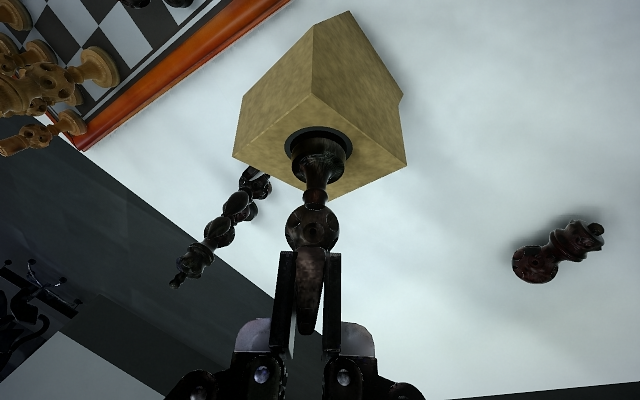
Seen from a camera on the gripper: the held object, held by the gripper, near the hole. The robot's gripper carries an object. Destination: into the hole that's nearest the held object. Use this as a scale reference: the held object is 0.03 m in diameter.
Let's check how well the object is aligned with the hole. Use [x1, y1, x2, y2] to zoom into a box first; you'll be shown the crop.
[170, 70, 500, 400]
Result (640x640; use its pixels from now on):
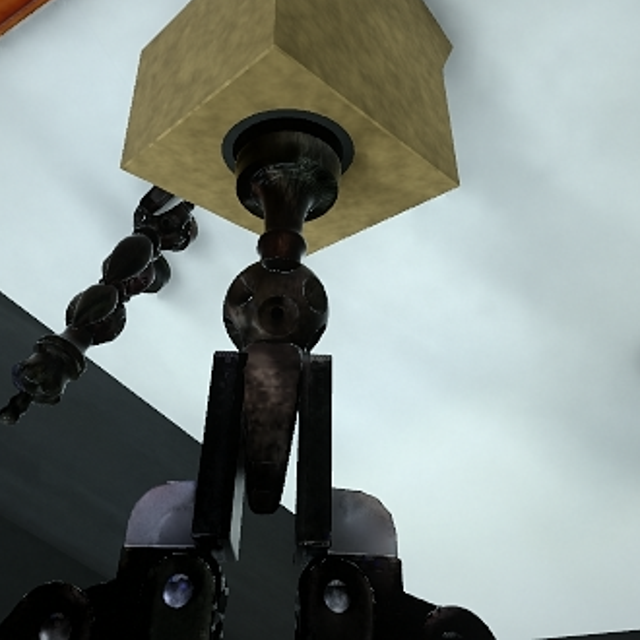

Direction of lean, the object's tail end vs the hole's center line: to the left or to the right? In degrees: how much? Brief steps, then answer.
Leading end at [288, 168]
50 mm back along its center line: [280, 322]
If it were straight, that would be at [285, 334]
The difference has a component of 4.6 px to the left
At about 4.18 px/mm, that's 4.6 / 4.18 = 1.1 mm
Its tail end leans asin(1.1 / 50) = 1° that way, so its leading end points to the right
So: 1° left

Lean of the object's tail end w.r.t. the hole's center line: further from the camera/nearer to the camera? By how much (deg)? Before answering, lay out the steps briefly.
Leading end at [288, 168]
50 mm back along its center line: [280, 322]
If it were straight, that would be at [285, 334]
The difference has a component of 10.5 px nearer to the camera
At about 1.51 px/mm, that's 10.5 / 1.51 = 7.0 mm
Its tail end leans asin(7.0 / 50) = 8° that way, so its leading end points further from the camera
So: 8° nearer

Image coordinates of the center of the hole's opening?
[287, 154]

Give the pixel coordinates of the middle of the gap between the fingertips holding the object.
[272, 375]

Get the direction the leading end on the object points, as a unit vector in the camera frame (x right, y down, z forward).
[0.03, -0.80, 0.59]

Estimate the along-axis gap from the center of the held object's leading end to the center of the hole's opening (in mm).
3.8

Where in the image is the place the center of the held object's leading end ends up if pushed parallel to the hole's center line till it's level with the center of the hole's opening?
[288, 157]
